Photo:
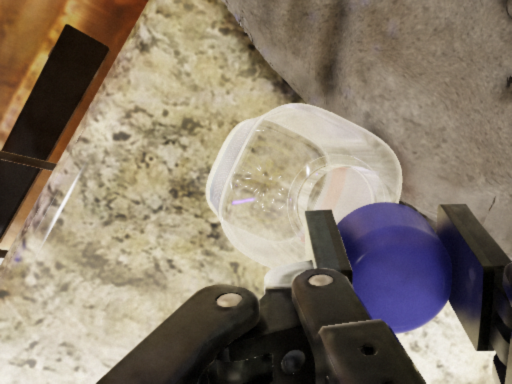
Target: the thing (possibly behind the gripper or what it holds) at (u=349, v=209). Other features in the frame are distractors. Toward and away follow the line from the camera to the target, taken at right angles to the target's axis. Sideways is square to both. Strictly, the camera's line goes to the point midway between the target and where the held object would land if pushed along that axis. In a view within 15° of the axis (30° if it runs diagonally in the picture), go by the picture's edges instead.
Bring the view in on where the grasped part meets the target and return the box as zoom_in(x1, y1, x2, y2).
zoom_in(250, 100, 510, 360)
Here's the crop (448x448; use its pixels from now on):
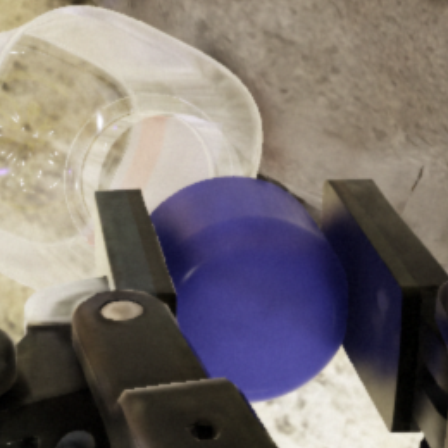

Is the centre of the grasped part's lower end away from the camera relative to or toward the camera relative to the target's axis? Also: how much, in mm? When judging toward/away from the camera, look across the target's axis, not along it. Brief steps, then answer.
Leading end at (225, 264), target at (171, 188)
Gap along the axis ≈ 8.6 mm
Pushed straight on, it lands at (208, 256)
Its miss has a component of 61.6 px away from the camera
Scale that way ≈ 5.67 px/mm
Offset = 61.6 / 5.67 = 10.9 mm
=> 10.9 mm away

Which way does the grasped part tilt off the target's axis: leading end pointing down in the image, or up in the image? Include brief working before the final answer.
Leading end at (225, 264)
20 mm back along its center line: (253, 324)
If it were straight, that would be at (270, 288)
The difference has a component of 40.1 px down in the image
At about 6.93 px/mm, that's 40.1 / 6.93 = 5.8 mm
Its back end leans asin(5.8 / 20) = 17° that way, so its leading end points up in the image
=> up
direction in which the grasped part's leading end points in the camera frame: [-0.01, -0.34, 0.94]
